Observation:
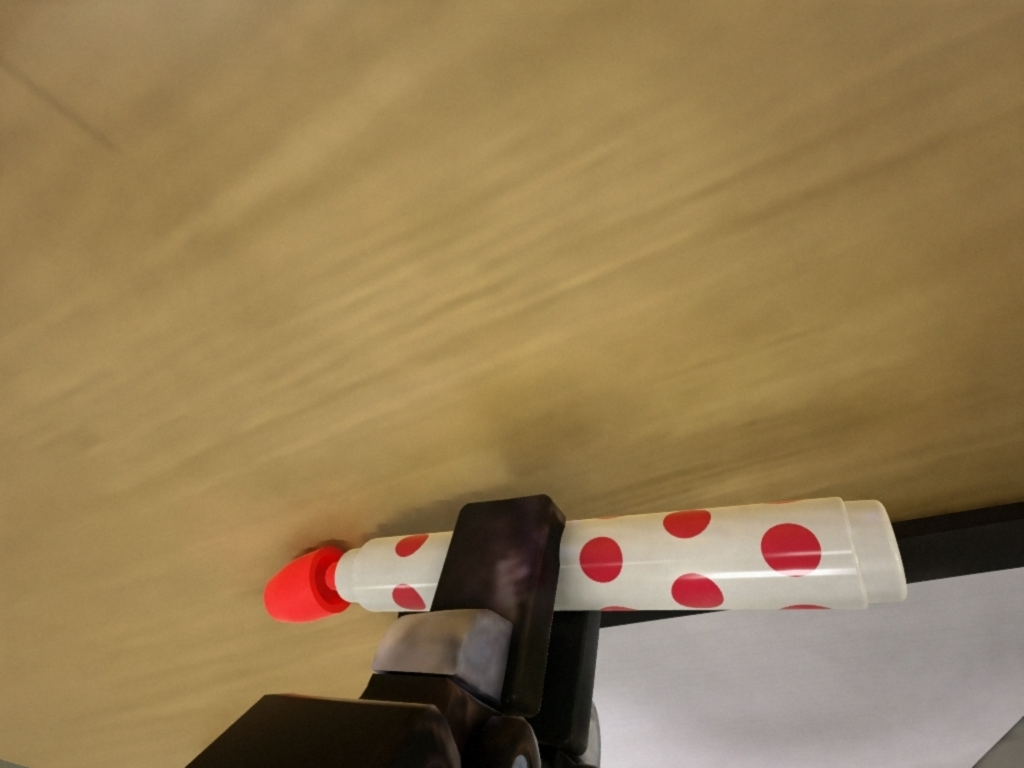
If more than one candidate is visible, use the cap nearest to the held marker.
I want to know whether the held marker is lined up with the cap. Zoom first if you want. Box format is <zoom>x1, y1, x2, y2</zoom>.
<zoom>280, 450, 490, 660</zoom>
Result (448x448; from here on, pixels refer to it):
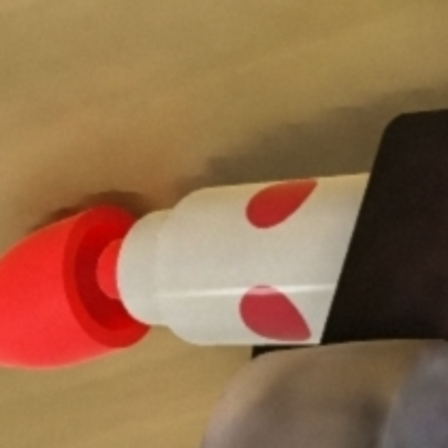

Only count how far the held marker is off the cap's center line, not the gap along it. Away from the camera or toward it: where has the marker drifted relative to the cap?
Toward it

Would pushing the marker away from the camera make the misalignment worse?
No

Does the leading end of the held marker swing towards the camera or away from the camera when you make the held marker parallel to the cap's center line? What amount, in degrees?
7.8° towards

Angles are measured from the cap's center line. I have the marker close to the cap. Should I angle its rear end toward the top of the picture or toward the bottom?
Top

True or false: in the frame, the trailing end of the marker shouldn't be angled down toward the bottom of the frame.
True
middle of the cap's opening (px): (114, 275)
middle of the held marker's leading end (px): (112, 269)
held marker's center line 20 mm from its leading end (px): (238, 263)
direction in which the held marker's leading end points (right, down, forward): [-0.87, 0.20, 0.46]
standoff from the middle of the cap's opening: 4 mm
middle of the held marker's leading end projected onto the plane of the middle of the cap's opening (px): (87, 278)
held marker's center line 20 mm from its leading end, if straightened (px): (246, 220)
